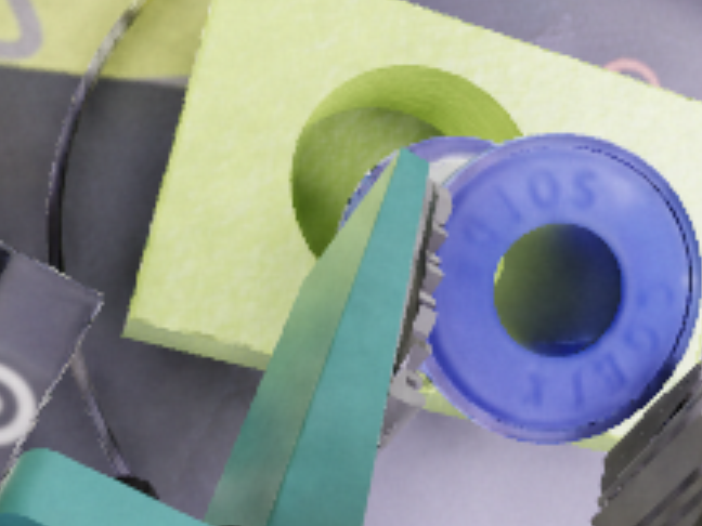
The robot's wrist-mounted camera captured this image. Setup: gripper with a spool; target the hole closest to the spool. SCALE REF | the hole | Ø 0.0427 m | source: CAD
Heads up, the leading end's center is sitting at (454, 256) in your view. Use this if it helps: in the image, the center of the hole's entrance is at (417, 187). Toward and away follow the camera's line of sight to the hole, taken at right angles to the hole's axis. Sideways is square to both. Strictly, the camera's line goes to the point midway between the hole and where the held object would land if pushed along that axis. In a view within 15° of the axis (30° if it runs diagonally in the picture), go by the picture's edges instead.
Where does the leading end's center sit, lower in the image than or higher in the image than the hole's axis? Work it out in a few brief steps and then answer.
Leading end at (454, 256), hole at (417, 187)
Gap along the axis ≈ 8.7 mm
Pushed straight in, it lands at (441, 262)
Its miss has a component of 76.7 px down in the image
Scale that way ≈ 5.93 px/mm
Offset = 76.7 / 5.93 = 12.9 mm
Answer: lower
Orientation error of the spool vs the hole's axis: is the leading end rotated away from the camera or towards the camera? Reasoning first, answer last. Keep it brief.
Leading end at (454, 256)
50 mm back along its center line: (551, 292)
If it were straight, that would be at (556, 209)
The difference has a component of 42.9 px towards the camera
At about 7.3 px/mm, that's 42.9 / 7.3 = 5.9 mm
Its back end leans asin(5.9 / 50) = 7° that way, so its leading end points away from the camera
Answer: away
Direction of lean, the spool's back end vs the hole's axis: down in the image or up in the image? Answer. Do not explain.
down
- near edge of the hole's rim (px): (309, 249)
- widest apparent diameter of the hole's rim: 254 px
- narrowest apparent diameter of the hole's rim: 240 px
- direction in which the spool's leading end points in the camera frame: [-0.31, -0.15, 0.94]
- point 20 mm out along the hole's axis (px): (448, 165)
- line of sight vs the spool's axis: 15 deg
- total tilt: 12 deg
